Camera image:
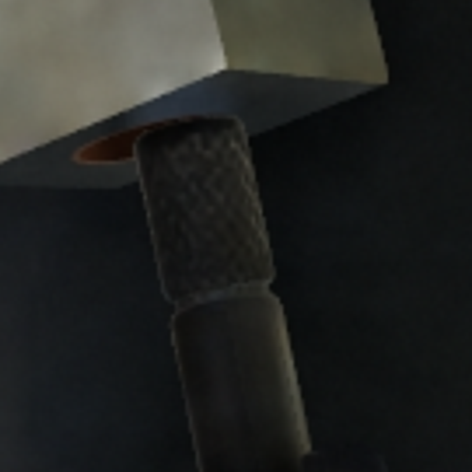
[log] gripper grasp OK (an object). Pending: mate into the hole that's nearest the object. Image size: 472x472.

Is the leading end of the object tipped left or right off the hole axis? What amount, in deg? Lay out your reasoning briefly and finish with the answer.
Leading end at (186, 126)
20 mm back along its center line: (236, 367)
If it were straight, that would be at (243, 364)
The difference has a component of 8.0 px left
At about 12.45 px/mm, that's 8.0 / 12.45 = 0.6 mm
Its back end leans asin(0.6 / 20) = 2° that way, so its leading end points right
=> right, 2°
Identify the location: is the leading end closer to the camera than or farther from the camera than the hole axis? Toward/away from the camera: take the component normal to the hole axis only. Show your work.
Leading end at (186, 126), hole at (154, 139)
Gap along the axis ≈ 1.3 mm
Pushed straight in, it lands at (182, 111)
Its miss has a component of 21.1 px closer to the camera
Scale that way ≈ 2.54 px/mm
Offset = 21.1 / 2.54 = 8.3 mm
=> closer
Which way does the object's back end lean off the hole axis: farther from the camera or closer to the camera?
farther
